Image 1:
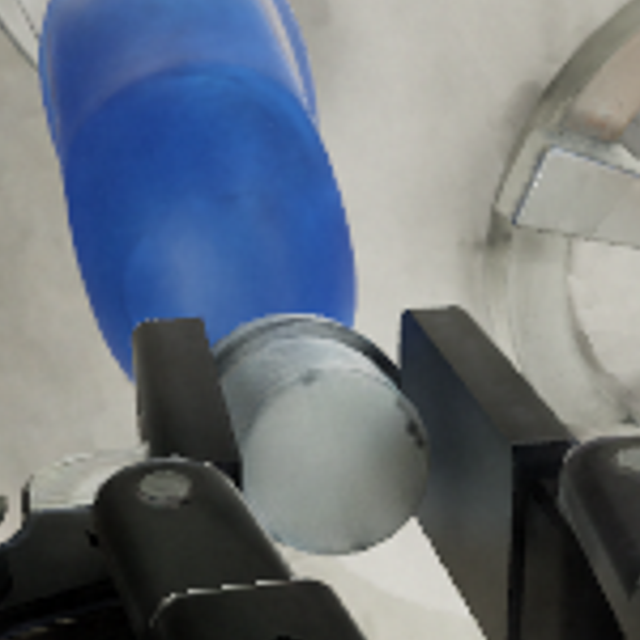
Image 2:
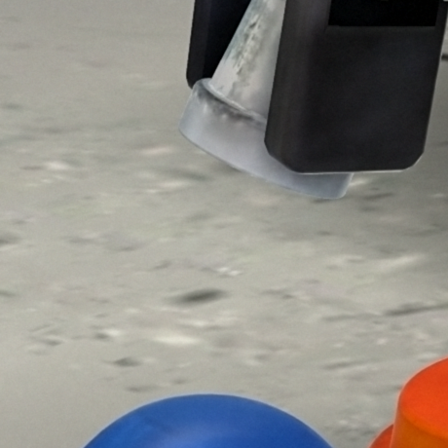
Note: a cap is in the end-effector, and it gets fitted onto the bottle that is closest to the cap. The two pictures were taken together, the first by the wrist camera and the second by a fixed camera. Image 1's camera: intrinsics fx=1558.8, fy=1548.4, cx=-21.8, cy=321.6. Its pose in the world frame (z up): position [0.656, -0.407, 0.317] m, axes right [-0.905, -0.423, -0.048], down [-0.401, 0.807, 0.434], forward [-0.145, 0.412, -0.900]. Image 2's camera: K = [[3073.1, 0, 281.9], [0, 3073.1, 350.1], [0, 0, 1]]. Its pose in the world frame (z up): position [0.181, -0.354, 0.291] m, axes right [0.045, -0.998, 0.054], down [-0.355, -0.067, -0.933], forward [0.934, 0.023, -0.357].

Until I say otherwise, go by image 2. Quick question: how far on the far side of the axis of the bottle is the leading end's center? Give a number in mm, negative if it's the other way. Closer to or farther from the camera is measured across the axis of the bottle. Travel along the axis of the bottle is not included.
0.4
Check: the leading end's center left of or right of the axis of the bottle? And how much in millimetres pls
6.9 mm right
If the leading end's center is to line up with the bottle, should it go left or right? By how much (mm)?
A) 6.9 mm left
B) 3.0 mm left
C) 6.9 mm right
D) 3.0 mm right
A
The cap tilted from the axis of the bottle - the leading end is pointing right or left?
left
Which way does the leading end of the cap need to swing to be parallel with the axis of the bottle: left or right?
right
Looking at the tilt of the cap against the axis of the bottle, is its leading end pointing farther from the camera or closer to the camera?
closer
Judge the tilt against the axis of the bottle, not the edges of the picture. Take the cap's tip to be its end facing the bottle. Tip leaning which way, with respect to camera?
Toward the camera.
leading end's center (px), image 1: (289, 423)
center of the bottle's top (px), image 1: (232, 330)
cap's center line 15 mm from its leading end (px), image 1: (316, 447)
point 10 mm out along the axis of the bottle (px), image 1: (239, 363)
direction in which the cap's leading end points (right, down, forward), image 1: [0.01, -0.10, 0.99]
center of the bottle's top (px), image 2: (199, 408)
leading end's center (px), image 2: (260, 161)
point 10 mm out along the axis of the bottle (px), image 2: (202, 343)
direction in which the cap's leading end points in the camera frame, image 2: [-0.38, 0.89, 0.24]
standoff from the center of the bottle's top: 37.6 mm
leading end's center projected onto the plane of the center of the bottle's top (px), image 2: (247, 409)
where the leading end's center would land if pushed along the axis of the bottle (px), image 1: (252, 287)
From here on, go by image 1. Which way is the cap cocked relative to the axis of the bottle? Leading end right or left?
left
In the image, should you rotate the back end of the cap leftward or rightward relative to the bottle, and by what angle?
Leftward, 7°
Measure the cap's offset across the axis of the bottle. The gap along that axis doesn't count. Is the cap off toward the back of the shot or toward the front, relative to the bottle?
Toward the front
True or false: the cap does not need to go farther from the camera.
False
